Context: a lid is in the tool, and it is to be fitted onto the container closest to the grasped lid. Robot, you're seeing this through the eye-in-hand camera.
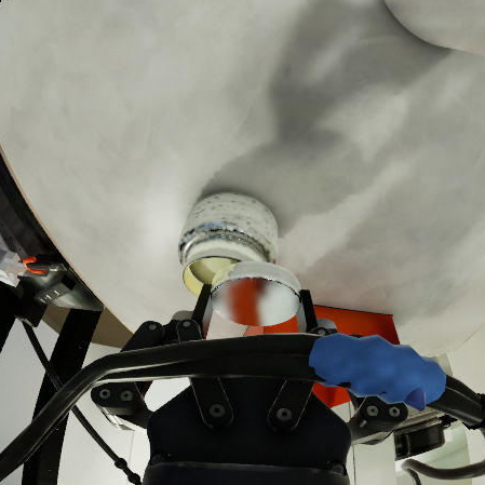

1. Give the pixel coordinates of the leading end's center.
(256, 290)
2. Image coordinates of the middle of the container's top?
(222, 284)
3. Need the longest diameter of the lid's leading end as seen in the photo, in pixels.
89 px
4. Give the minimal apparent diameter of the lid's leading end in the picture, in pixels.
52 px
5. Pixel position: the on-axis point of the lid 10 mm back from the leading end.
(255, 302)
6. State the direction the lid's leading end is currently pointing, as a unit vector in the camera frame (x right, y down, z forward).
[0.03, -0.69, 0.72]
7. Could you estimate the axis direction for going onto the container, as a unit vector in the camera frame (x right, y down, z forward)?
[0.02, -0.70, 0.72]
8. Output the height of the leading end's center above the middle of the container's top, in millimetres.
1.4 mm
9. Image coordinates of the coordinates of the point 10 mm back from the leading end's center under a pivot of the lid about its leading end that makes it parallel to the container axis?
(255, 302)
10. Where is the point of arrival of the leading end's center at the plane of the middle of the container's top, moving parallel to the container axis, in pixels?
(256, 288)
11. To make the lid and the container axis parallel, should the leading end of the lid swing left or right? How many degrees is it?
left, 1°
